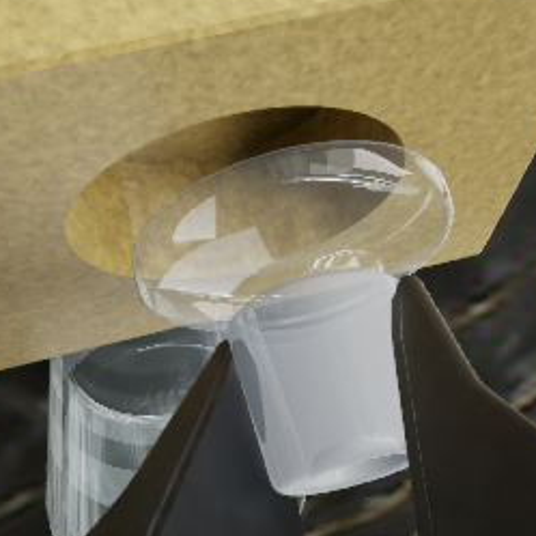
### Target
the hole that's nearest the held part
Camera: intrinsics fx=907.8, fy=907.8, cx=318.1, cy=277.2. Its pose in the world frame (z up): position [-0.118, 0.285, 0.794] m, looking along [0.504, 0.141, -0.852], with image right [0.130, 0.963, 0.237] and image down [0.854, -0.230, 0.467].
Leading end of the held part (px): (288, 223)
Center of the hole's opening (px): (241, 205)
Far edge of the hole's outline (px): (261, 265)
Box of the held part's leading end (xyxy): [129, 133, 440, 292]
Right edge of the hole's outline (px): (405, 159)
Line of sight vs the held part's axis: 65 degrees
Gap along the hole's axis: 2.1 mm
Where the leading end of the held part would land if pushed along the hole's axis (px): (284, 207)
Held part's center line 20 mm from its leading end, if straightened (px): (334, 380)
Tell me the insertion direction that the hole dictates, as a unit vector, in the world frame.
[-0.63, 0.00, -0.77]
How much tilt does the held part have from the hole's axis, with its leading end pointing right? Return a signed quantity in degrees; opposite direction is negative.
0
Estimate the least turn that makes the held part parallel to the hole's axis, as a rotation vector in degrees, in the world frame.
[0, 1, 0]
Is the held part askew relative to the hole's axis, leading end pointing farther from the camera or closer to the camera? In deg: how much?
1 degree farther
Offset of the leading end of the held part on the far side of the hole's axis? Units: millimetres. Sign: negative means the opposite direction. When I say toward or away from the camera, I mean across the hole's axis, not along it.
3.8
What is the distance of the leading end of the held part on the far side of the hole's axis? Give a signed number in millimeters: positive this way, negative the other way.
3.8
